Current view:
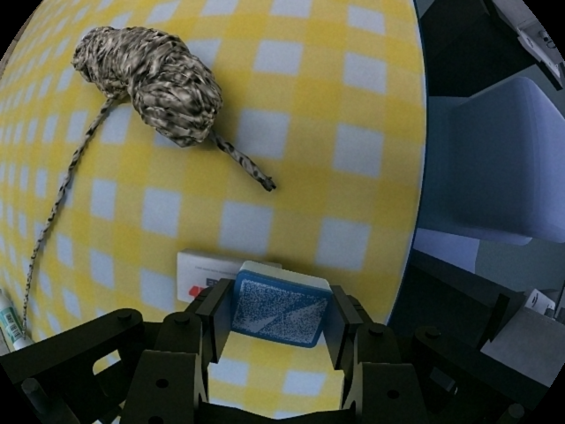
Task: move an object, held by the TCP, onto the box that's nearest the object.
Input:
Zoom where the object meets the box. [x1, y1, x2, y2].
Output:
[100, 94, 430, 424]
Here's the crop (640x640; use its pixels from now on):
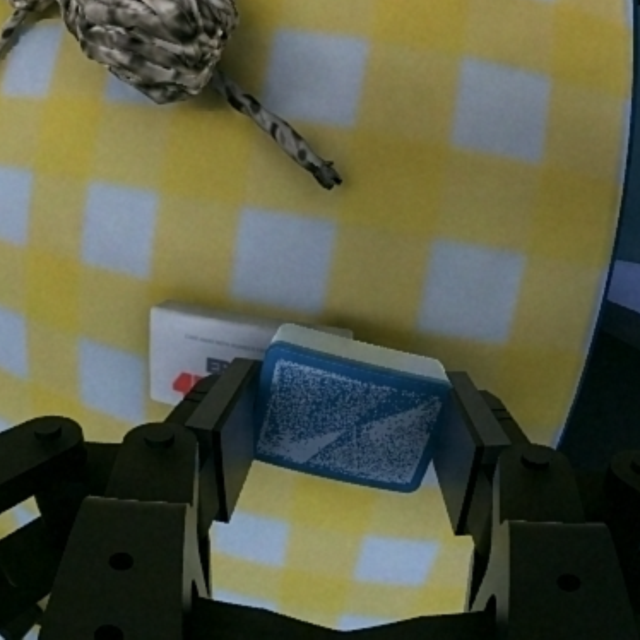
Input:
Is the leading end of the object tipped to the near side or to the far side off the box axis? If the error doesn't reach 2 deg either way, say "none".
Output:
none
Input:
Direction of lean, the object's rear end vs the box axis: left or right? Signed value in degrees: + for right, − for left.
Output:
0
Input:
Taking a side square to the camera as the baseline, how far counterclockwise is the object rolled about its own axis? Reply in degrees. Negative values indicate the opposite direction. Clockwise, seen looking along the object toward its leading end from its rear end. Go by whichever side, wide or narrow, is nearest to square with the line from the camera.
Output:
-13
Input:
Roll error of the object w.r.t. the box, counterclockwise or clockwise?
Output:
clockwise
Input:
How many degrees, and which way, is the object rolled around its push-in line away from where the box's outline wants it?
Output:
7° clockwise.
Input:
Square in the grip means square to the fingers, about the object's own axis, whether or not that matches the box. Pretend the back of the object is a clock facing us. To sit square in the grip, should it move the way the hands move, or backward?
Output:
It should move backward, 11°.
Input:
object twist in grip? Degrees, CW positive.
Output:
+11°
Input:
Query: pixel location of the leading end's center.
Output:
(348, 392)
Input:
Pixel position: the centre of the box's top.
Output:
(241, 376)
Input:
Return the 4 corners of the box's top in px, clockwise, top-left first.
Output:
(148, 306), (354, 341), (339, 438), (148, 400)
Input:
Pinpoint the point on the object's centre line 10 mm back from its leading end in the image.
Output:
(347, 410)
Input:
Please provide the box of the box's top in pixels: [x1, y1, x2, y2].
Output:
[148, 306, 354, 438]
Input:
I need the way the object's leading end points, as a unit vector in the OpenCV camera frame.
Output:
[0.00, -0.07, 1.00]
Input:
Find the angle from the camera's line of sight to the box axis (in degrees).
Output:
28
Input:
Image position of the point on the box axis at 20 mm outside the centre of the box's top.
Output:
(221, 407)
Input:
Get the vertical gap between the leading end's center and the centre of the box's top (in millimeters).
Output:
6.1
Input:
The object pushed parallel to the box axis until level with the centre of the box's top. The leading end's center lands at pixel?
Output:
(348, 383)
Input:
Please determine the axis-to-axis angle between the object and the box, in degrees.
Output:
1
